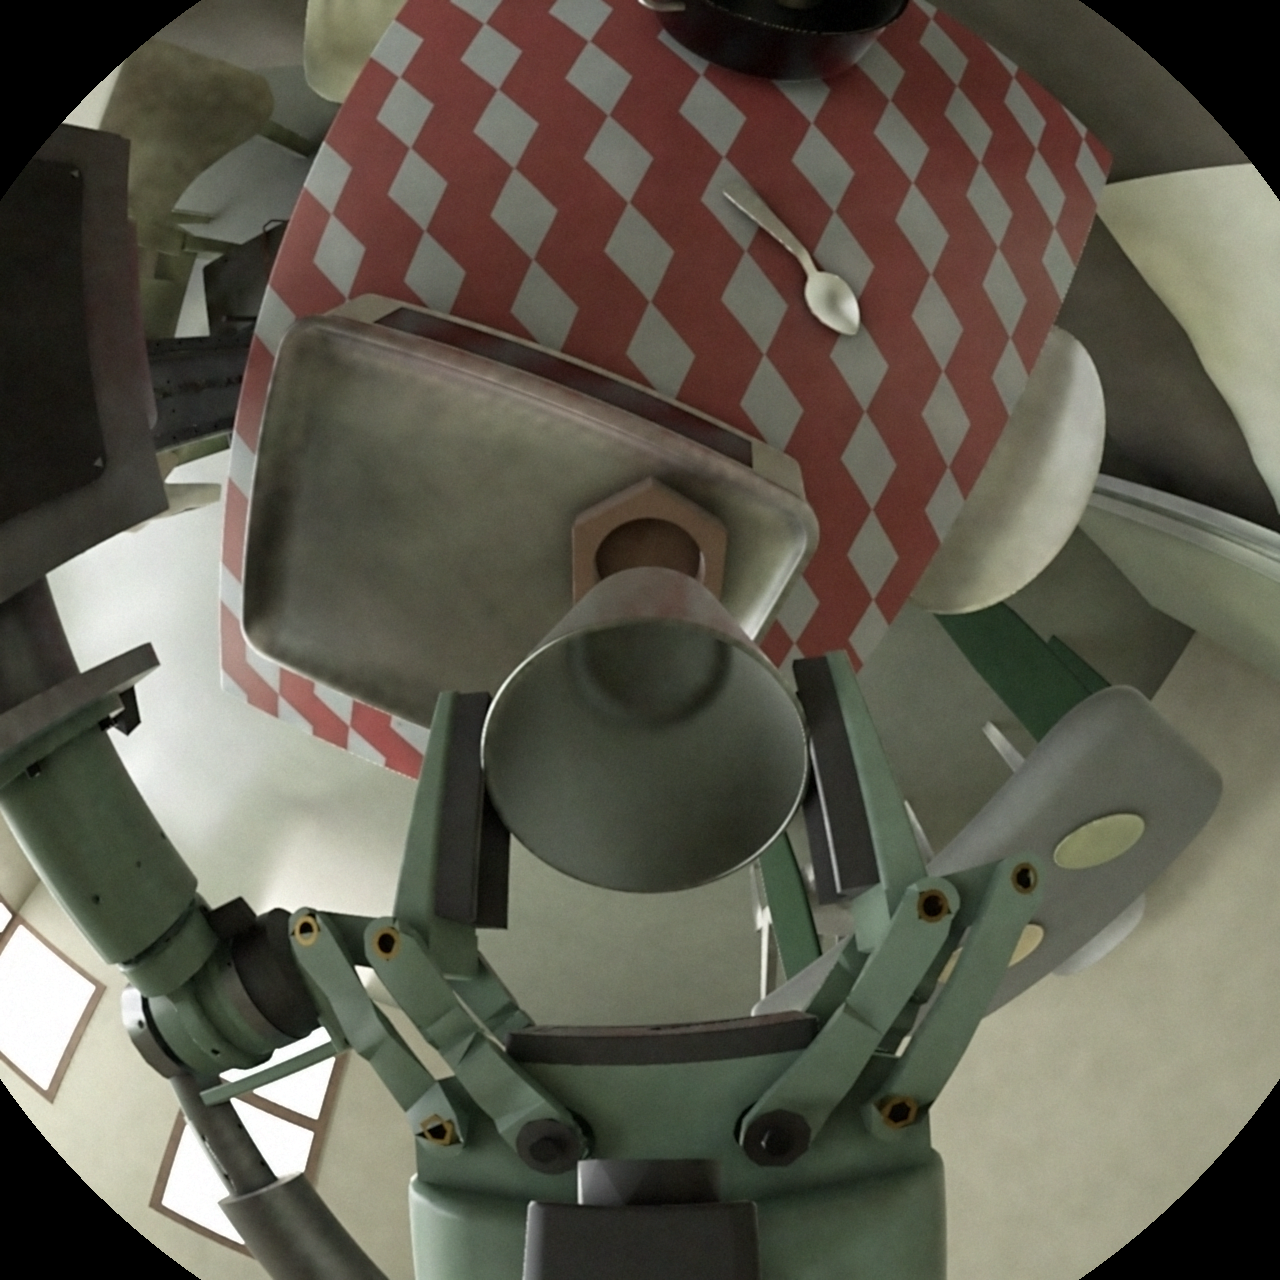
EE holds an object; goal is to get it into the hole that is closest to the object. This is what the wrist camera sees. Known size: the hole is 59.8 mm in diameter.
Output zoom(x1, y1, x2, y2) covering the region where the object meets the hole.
zoom(230, 290, 880, 940)
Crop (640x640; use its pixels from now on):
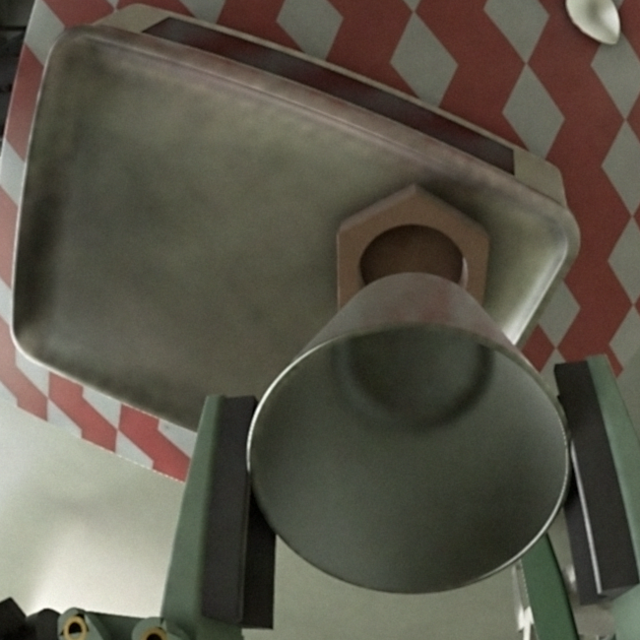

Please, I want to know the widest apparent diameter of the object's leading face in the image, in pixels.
162 px

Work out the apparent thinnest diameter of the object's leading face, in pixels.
151 px

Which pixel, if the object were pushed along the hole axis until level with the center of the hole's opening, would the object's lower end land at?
(409, 248)

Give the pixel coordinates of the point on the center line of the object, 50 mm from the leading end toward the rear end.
(411, 424)

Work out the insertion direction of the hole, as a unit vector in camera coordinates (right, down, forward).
[0.00, -0.47, 0.88]

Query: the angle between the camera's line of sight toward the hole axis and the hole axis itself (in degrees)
21.1°

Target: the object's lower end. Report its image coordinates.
(413, 352)

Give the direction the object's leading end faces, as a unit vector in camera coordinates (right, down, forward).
[0.03, -0.34, 0.94]

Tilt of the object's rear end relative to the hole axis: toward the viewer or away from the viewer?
Toward

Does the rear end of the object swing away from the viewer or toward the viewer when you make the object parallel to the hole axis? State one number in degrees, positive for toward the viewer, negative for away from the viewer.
-8.5

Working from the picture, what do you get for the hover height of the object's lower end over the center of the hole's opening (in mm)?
112.3 mm

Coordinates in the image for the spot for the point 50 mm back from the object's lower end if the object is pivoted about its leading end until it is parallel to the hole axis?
(416, 448)

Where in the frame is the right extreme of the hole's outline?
(467, 275)

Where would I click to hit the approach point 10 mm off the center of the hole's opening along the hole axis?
(412, 284)

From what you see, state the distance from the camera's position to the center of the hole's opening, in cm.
28.4 cm

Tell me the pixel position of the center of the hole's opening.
(412, 277)

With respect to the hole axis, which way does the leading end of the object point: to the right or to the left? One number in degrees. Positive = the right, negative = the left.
1.1

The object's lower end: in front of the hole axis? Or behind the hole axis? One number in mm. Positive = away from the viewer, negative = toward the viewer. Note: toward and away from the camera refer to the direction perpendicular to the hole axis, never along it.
-16.8

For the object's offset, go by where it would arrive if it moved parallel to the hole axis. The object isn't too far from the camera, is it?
No, it isn't.

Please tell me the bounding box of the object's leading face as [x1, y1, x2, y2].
[332, 271, 494, 424]

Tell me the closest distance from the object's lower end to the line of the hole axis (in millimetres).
16.8 mm
